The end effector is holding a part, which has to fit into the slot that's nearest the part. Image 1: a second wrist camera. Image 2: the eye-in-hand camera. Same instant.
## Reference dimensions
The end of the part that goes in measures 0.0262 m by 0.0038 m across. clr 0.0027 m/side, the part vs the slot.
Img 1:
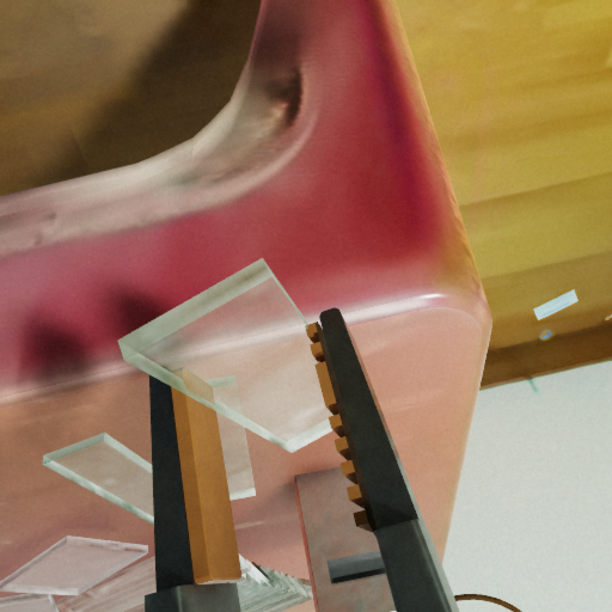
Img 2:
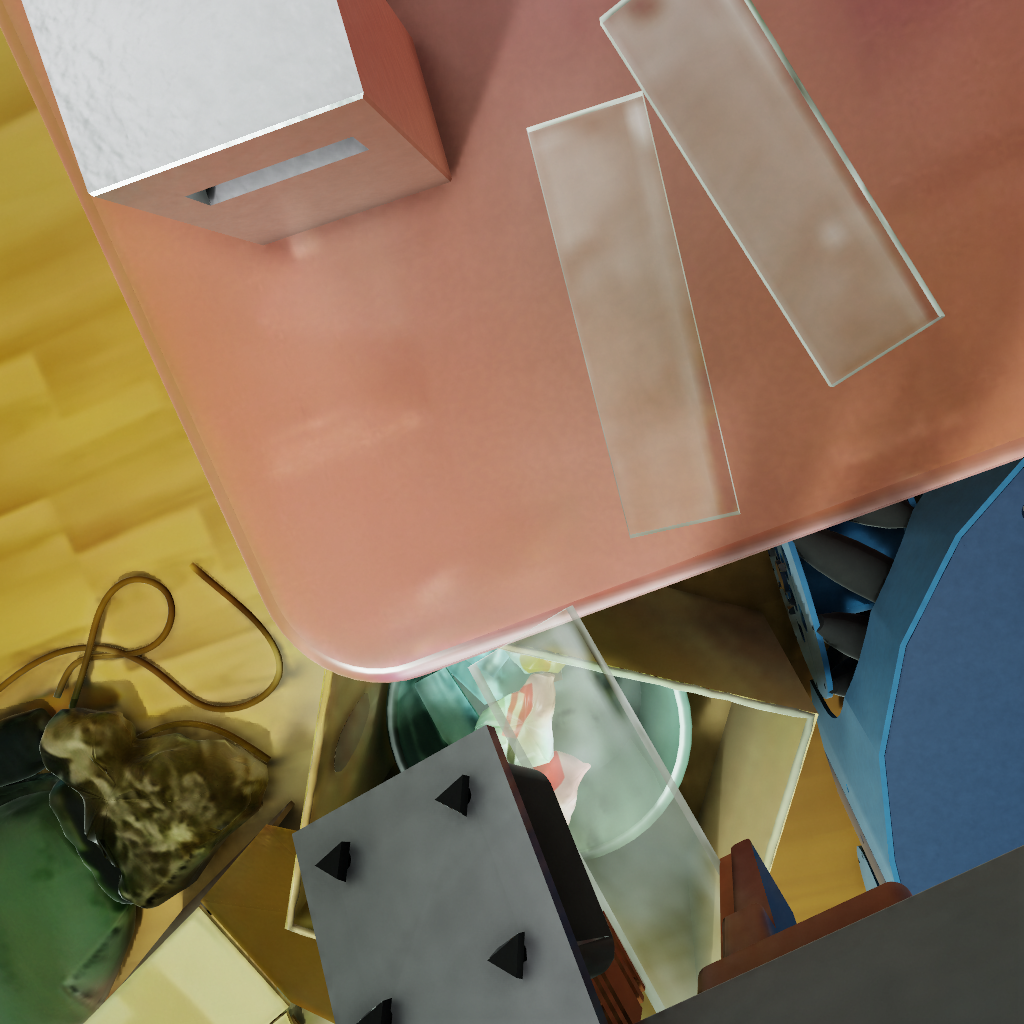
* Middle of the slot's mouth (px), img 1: (366, 564)
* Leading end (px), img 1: (326, 426)
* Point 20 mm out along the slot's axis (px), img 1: (369, 548)
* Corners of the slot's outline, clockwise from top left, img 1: (326, 560), (399, 546), (406, 569), (331, 584)
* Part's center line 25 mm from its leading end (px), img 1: (305, 408)
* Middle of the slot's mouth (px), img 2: (278, 172)
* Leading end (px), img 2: (519, 636)
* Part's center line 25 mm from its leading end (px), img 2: (581, 746)
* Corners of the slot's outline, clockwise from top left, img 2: (184, 196), (352, 136), (369, 149), (210, 205)
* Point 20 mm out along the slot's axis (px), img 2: (313, 285)
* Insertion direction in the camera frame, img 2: [-0.27, -0.95, -0.15]
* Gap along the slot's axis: 96.0 mm
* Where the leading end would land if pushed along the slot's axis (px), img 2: (379, 162)
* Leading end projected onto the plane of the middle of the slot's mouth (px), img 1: (324, 538)
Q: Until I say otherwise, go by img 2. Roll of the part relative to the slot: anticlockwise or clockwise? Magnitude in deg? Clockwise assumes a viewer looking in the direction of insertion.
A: 13° anticlockwise
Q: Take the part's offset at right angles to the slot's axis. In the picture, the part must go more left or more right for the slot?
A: More left
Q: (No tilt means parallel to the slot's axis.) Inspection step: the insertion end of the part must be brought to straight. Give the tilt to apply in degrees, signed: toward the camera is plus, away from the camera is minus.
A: 19°
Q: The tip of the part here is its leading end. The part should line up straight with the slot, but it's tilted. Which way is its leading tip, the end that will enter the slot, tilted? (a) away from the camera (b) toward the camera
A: a
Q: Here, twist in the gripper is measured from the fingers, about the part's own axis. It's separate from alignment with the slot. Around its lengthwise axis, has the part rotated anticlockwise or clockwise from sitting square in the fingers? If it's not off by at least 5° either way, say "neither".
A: Anticlockwise
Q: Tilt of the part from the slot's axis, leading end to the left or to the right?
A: Left
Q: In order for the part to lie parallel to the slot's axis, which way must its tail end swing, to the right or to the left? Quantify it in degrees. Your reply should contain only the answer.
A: 12° left
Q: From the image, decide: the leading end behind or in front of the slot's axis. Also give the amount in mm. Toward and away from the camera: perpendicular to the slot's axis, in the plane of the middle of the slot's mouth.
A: 9.2 mm behind
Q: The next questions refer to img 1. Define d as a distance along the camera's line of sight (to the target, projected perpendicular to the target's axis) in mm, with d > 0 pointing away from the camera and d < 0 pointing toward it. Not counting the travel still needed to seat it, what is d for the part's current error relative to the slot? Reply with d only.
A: 8.0
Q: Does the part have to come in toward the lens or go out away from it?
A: in
